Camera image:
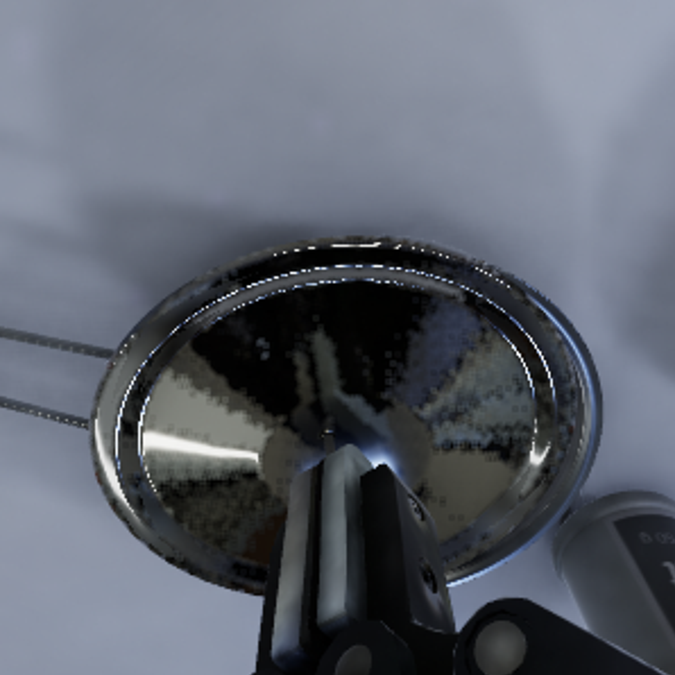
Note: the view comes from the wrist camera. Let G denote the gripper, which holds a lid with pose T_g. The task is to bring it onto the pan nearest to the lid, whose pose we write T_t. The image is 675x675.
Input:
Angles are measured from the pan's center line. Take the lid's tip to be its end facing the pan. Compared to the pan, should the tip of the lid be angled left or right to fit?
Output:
Right.
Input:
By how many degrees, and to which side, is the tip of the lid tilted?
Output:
3° to the left
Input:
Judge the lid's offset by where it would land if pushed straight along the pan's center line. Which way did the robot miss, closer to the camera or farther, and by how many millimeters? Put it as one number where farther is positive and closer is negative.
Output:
-9 mm
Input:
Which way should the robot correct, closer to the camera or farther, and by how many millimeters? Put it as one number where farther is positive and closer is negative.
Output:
+9 mm
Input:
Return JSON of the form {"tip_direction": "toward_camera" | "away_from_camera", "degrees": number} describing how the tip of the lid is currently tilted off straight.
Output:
{"tip_direction": "toward_camera", "degrees": 5}
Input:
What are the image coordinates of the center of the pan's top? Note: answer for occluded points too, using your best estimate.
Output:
(387, 454)
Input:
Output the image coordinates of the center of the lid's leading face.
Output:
(360, 444)
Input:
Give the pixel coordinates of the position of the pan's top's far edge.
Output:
(399, 598)
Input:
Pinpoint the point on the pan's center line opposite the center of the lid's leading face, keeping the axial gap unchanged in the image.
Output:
(389, 473)
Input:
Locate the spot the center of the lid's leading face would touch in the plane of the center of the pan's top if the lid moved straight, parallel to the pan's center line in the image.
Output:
(359, 426)
